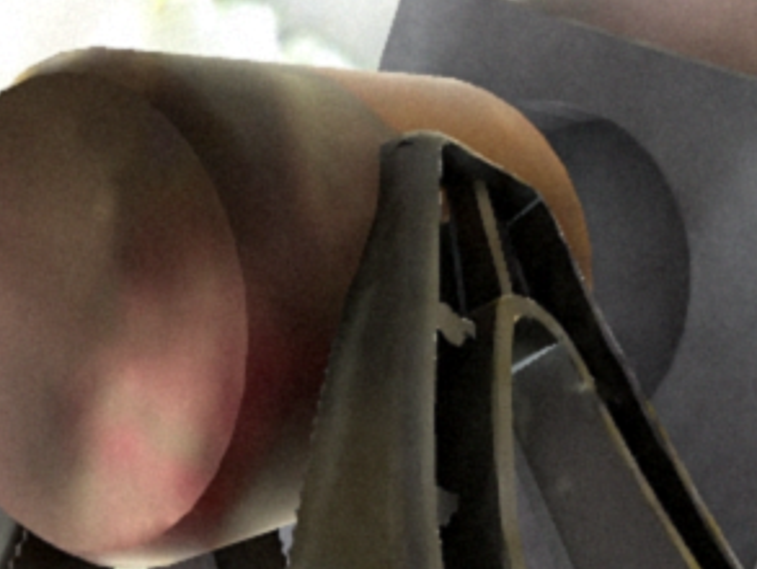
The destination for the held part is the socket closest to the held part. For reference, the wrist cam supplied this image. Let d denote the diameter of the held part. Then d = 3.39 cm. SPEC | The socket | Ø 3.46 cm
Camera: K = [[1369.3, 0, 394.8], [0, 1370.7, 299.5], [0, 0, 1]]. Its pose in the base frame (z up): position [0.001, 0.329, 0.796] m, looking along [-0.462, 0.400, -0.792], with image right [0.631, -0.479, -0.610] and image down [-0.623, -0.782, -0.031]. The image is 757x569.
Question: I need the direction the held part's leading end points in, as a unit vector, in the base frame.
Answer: [0.04, 0.11, -0.99]
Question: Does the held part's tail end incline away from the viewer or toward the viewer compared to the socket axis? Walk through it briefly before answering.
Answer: Leading end at (417, 273)
30 mm back along its center line: (172, 301)
If it were straight, that would be at (159, 252)
The difference has a component of 13.6 px toward the viewer
At about 9.92 px/mm, that's 13.6 / 9.92 = 1.4 mm
Its tail end leans asin(1.4 / 30) = 3° that way, so its leading end points away from the viewer
So: Toward
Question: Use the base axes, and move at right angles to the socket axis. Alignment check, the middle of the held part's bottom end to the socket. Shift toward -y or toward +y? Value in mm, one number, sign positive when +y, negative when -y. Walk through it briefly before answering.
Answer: Move toward the bottom of the picture ≈ -0.1 mm, along [-0.68, -0.73, 0.00]
Move away from the viewer ≈ -0.6 mm, along [-0.73, 0.68, 0.00]
y: -0.1 × -0.73 + -0.6 × 0.68 = -0.3 mm
So: -0.3
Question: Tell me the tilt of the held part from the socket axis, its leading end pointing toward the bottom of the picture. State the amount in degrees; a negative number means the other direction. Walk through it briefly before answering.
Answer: Leading end at (417, 273)
30 mm back along its center line: (172, 301)
If it were straight, that would be at (159, 252)
The difference has a component of 47.8 px toward the bottom of the picture
At about 14.41 px/mm, that's 47.8 / 14.41 = 3.3 mm
Its tail end leans asin(3.3 / 30) = 6° that way, so its leading end points toward the top of the picture
So: -6
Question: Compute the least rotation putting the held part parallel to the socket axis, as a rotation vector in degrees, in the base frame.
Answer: [-6, 2, 0]
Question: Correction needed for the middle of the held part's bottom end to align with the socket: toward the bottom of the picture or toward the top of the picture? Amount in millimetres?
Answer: Up, 0.1 mm
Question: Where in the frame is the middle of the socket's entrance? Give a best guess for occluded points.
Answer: (524, 280)
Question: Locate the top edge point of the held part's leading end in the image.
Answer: (420, 75)
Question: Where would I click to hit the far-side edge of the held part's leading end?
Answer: (268, 262)
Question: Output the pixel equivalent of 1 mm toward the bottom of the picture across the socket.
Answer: 10.4
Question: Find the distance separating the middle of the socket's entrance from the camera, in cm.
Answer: 13.2 cm
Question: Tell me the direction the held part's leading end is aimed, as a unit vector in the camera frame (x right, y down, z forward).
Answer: [0.58, -0.08, 0.81]
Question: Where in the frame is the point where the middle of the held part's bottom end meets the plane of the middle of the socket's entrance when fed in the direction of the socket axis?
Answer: (519, 281)
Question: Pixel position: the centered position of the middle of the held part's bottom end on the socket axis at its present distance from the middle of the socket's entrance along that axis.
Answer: (422, 272)
